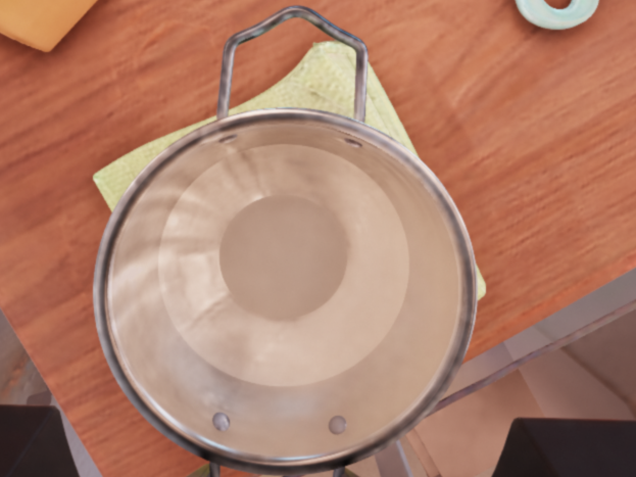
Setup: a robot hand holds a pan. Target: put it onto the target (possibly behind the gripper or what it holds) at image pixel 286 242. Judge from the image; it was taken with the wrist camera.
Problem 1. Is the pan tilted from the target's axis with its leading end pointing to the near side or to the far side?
near side
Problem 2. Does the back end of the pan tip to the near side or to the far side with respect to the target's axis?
far side
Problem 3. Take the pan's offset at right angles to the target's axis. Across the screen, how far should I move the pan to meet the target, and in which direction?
1.1 mm to the right
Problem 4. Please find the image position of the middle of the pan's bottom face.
(284, 256)
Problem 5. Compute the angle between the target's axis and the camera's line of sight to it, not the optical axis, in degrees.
17
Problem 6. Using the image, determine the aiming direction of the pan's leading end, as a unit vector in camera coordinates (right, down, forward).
[-0.01, -0.11, 0.99]
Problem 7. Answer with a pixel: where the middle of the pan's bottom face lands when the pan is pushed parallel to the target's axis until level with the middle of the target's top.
(283, 244)
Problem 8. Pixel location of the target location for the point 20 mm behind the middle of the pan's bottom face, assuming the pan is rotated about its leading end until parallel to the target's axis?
(286, 279)
